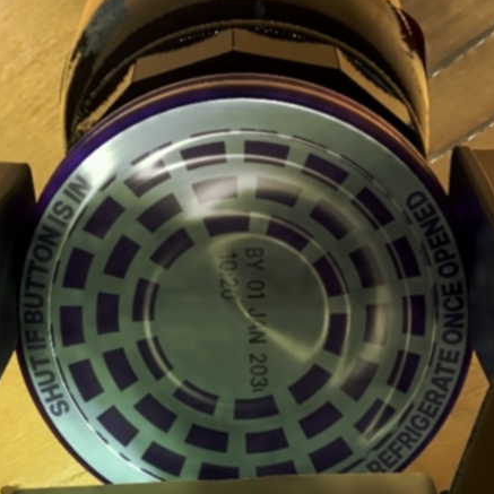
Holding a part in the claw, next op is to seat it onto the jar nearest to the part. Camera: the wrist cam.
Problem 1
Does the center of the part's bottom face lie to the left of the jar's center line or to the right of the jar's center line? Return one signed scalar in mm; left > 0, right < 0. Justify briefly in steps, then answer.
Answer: Leading end at (242, 298), jar at (246, 223)
Gap along the axis ≈ 13.8 mm
Pushed straight on, it lands at (241, 242)
Its miss has a component of 5.5 px left
Scale that way ≈ 6.2 px/mm
Offset = 5.5 / 6.2 = 0.9 mm
Answer: 0.9

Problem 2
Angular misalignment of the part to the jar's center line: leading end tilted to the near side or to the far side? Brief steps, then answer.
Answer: Leading end at (242, 298)
10 mm back along its center line: (241, 322)
If it were straight, that would be at (242, 344)
The difference has a component of 18.8 px to the near side
At about 5.43 px/mm, that's 18.8 / 5.43 = 3.5 mm
Its back end leans asin(3.5 / 10) = 20° that way, so its leading end points to the far side
Answer: far side

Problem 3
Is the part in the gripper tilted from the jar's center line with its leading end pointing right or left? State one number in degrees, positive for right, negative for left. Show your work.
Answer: Leading end at (242, 298)
10 mm back along its center line: (241, 322)
If it were straight, that would be at (242, 344)
The difference has a component of 0.6 px left
At about 7.2 px/mm, that's 0.6 / 7.2 = 0.1 mm
Its back end leans asin(0.1 / 10) = 1° that way, so its leading end points right
Answer: 1

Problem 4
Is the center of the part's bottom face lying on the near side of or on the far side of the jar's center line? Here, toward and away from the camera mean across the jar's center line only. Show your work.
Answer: Leading end at (242, 298), jar at (246, 223)
Gap along the axis ≈ 13.8 mm
Pushed straight on, it lands at (241, 242)
Its miss has a component of 19.2 px to the far side
Scale that way ≈ 5.04 px/mm
Offset = 19.2 / 5.04 = 3.8 mm
Answer: far side

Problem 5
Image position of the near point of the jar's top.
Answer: (243, 49)

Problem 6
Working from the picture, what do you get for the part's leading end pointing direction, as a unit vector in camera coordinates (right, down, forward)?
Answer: [0.04, -0.20, 0.98]

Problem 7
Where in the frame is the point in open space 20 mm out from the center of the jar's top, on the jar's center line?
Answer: (248, 305)

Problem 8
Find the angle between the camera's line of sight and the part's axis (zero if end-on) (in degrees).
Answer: 20

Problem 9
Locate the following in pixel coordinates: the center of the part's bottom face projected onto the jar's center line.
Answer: (247, 278)
